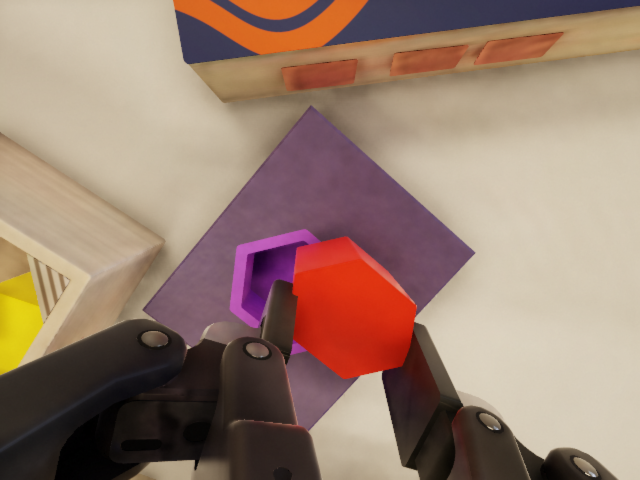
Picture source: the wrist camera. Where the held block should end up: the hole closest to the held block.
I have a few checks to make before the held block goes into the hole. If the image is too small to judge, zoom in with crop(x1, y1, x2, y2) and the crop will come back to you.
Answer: crop(160, 80, 510, 430)
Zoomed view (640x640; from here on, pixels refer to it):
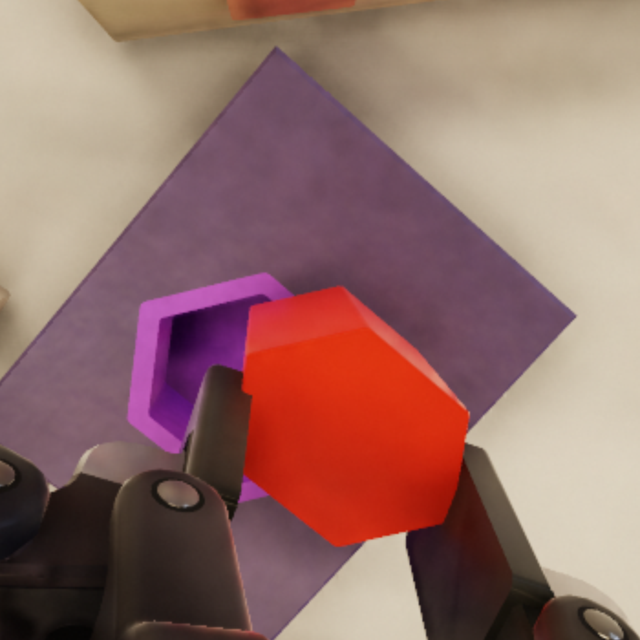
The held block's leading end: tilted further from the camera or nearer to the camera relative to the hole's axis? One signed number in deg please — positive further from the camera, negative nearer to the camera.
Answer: 0.3
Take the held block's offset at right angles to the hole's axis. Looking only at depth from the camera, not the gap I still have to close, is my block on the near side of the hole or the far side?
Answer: It's on the near side.
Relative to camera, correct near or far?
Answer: Far
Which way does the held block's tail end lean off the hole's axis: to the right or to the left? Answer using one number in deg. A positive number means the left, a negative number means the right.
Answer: -1.1
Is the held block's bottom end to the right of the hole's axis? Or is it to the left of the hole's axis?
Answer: right
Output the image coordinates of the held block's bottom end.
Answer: [329, 370]
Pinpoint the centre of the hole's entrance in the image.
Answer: [249, 391]
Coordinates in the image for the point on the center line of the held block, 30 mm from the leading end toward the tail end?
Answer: [345, 419]
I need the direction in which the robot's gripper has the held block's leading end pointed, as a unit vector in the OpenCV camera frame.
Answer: [-0.04, -0.17, 0.98]
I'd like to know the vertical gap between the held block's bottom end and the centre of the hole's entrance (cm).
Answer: 0.24 cm
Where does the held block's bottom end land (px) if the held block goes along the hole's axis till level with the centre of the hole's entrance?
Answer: [328, 367]
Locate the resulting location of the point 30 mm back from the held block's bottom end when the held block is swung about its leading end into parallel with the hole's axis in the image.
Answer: [341, 420]
